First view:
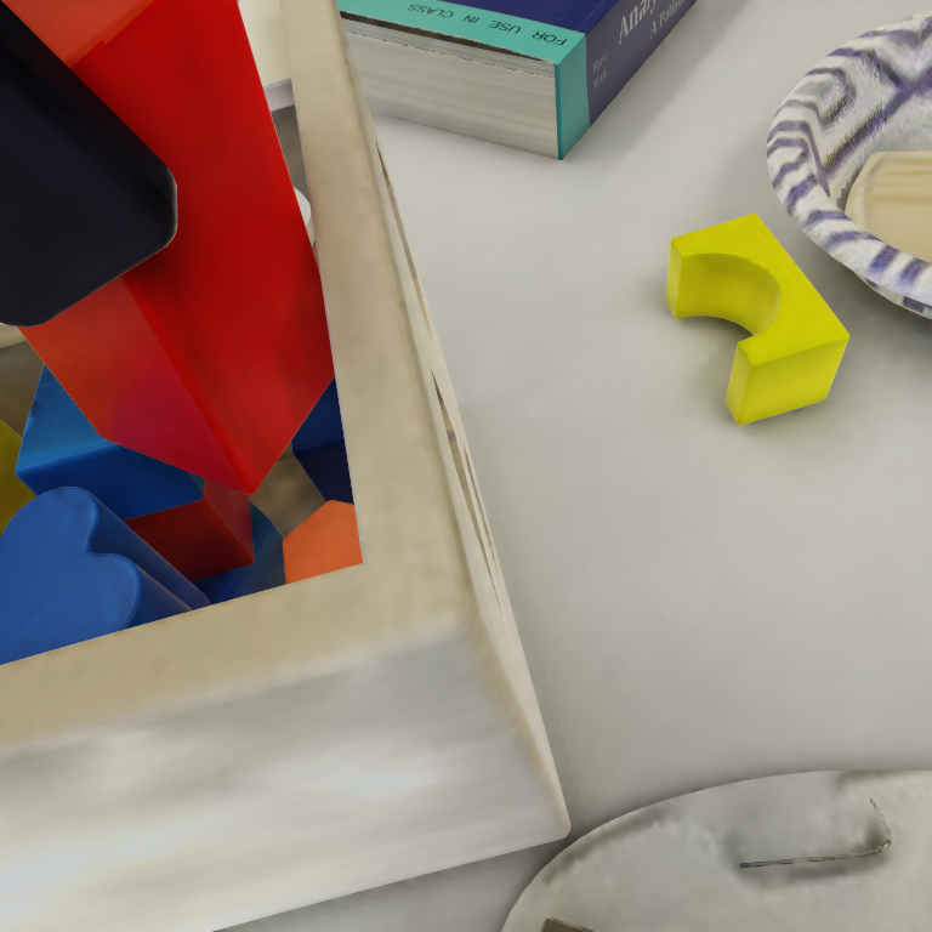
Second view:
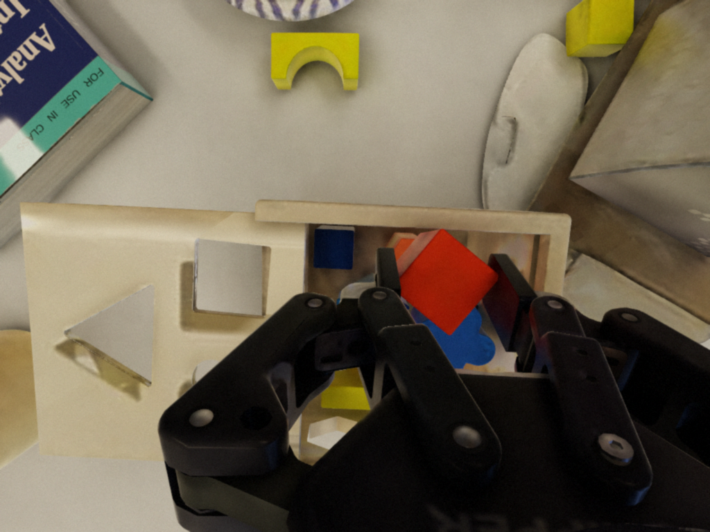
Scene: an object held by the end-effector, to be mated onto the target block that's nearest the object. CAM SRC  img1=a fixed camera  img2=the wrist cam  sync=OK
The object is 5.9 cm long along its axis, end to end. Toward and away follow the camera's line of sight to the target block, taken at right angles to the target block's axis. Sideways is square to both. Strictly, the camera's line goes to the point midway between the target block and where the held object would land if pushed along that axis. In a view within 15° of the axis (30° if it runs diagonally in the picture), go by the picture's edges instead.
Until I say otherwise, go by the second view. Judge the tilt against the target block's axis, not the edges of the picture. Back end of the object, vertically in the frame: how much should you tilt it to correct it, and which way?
6°, down

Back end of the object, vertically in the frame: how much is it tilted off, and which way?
6°, up

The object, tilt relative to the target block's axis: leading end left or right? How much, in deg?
0°

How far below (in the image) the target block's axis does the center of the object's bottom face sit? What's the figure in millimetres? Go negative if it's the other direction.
-0.1
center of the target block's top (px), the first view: (336, 550)
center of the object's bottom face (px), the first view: (228, 398)
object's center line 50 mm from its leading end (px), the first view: (66, 92)
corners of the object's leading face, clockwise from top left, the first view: (206, 314), (352, 359), (253, 499), (97, 439)
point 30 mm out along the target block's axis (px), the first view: (284, 479)
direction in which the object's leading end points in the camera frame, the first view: [0.08, 0.56, 0.82]
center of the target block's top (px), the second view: (411, 258)
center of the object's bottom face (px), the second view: (424, 272)
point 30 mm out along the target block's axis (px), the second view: (418, 265)
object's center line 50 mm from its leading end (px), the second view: (443, 280)
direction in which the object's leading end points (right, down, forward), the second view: [0.01, -0.05, 1.00]
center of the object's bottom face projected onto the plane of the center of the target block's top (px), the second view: (411, 257)
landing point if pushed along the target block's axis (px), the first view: (336, 549)
